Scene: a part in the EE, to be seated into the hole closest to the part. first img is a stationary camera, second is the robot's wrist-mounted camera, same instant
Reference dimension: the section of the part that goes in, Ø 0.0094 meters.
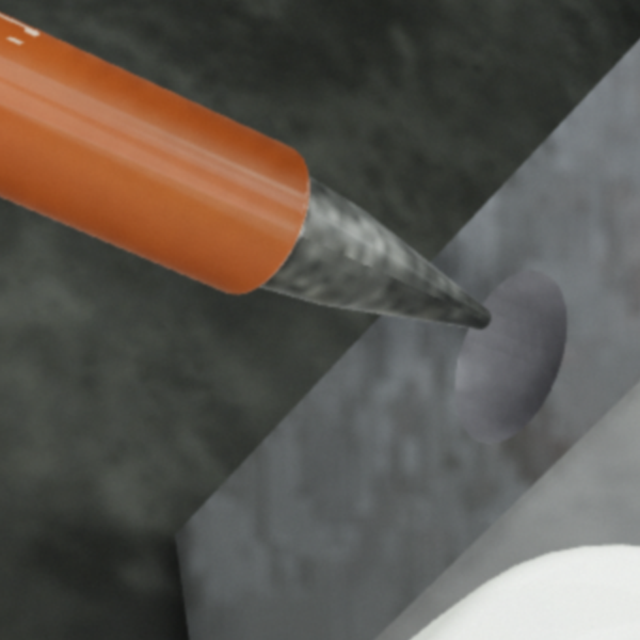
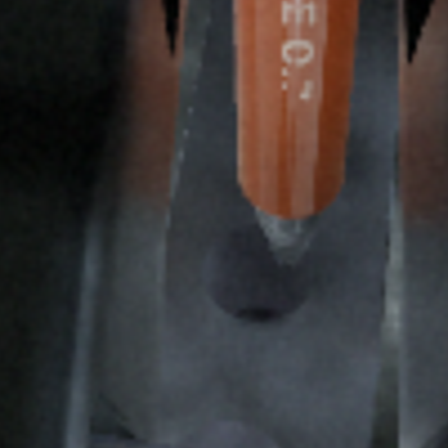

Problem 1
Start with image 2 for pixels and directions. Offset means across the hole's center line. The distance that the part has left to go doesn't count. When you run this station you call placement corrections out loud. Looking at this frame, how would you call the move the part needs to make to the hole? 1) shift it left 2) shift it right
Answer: 1

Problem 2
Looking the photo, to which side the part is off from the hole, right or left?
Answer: Right

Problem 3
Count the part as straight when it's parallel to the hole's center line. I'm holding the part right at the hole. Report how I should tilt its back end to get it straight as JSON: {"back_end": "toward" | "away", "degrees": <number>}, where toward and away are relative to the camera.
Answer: {"back_end": "away", "degrees": 3}

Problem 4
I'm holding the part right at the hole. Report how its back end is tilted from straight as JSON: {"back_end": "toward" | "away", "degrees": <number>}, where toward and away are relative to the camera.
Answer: {"back_end": "toward", "degrees": 3}

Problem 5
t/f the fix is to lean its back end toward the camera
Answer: false
